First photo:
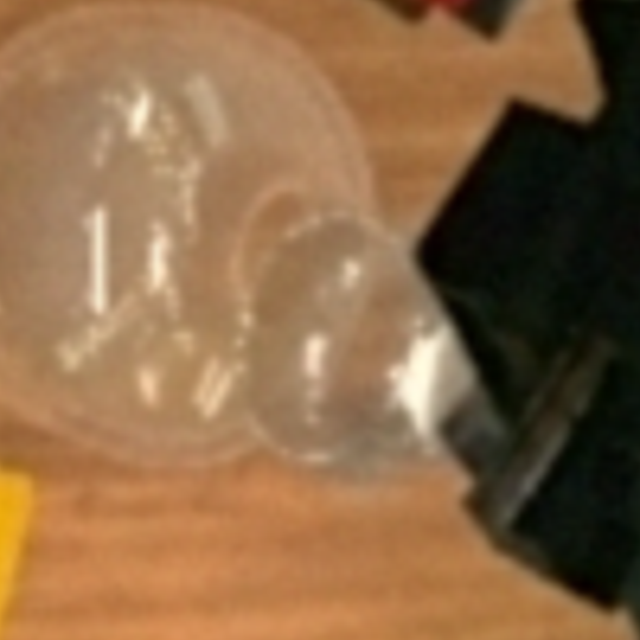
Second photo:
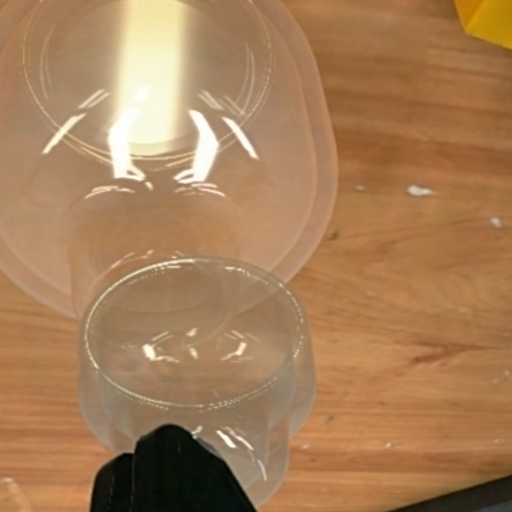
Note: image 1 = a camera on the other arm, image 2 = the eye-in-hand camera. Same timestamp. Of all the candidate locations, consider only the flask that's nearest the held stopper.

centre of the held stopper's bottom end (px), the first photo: (328, 337)
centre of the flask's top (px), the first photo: (300, 262)
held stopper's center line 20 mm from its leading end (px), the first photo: (410, 367)
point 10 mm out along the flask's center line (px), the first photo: (339, 271)
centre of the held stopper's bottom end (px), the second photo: (194, 337)
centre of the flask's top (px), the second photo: (157, 306)
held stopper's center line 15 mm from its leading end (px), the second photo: (199, 407)
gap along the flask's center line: 14.5 mm
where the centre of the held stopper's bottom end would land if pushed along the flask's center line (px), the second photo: (190, 274)
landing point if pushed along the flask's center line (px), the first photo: (272, 322)

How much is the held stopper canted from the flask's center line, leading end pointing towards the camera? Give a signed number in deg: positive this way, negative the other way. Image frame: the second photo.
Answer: -3

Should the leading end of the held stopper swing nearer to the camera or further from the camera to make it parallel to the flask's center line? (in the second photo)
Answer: nearer

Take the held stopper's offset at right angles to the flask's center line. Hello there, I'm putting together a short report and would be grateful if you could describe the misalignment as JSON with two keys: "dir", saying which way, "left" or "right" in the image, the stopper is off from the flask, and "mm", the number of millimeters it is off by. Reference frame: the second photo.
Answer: {"dir": "right", "mm": 6.3}

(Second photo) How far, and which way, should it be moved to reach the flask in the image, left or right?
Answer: 6.3 mm left

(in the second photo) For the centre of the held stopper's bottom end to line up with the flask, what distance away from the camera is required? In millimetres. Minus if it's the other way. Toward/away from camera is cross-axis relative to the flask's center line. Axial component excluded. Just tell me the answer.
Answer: 8.2

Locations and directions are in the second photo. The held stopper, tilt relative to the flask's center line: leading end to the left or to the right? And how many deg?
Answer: 0°

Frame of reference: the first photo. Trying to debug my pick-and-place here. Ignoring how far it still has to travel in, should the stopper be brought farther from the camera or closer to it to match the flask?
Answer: Farther

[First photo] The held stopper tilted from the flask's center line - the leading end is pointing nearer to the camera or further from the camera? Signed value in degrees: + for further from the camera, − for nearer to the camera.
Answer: -1
